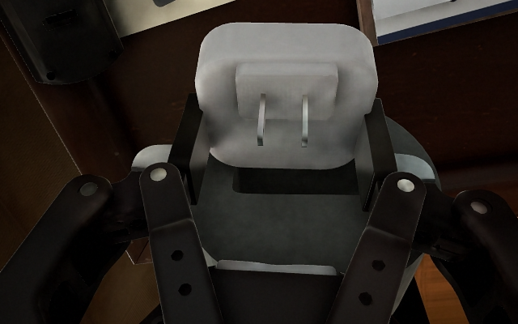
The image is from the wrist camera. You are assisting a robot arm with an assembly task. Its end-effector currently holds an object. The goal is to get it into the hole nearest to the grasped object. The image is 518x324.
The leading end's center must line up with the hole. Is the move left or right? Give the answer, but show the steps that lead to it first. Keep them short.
Leading end at (281, 149), hole at (307, 172)
Gap along the axis ≈ 3.5 mm
Pushed straight in, it lands at (281, 155)
Its miss has a component of 26.8 px left
Scale that way ≈ 2.34 px/mm
Offset = 26.8 / 2.34 = 11.5 mm
Answer: Right
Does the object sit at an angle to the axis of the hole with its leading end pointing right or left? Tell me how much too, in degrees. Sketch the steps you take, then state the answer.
Leading end at (281, 149)
50 mm back along its center line: (285, 65)
If it were straight, that would be at (282, 46)
The difference has a component of 4.6 px right
At about 3.0 px/mm, that's 4.6 / 3.0 = 1.5 mm
Its rear end leans asin(1.5 / 50) = 2° that way, so its leading end points left
Answer: Left, 2 degrees
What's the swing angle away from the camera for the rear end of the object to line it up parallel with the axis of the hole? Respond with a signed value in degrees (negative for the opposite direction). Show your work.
Leading end at (281, 149)
50 mm back along its center line: (285, 65)
If it were straight, that would be at (282, 46)
The difference has a component of 16.2 px toward the camera
At about 1.67 px/mm, that's 16.2 / 1.67 = 9.7 mm
Its rear end leans asin(9.7 / 50) = 11° that way, so its leading end points away from the camera
Answer: +11
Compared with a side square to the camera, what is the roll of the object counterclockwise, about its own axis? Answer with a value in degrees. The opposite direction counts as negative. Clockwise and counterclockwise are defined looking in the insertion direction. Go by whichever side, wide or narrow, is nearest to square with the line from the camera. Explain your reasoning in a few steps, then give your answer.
Across its leading end, its midline runs from (230, 147) to (332, 151)
Square to the camera, that would run from (230, 147) to (332, 152)
So it's rolled about 0°
Answer: 0
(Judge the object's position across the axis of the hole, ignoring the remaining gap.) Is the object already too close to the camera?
No
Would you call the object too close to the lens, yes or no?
No
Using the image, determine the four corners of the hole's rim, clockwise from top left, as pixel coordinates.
(236, 151), (379, 153), (387, 196), (230, 193)
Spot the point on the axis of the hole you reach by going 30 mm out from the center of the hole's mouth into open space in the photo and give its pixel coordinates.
(311, 118)
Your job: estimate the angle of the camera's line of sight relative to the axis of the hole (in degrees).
41 degrees
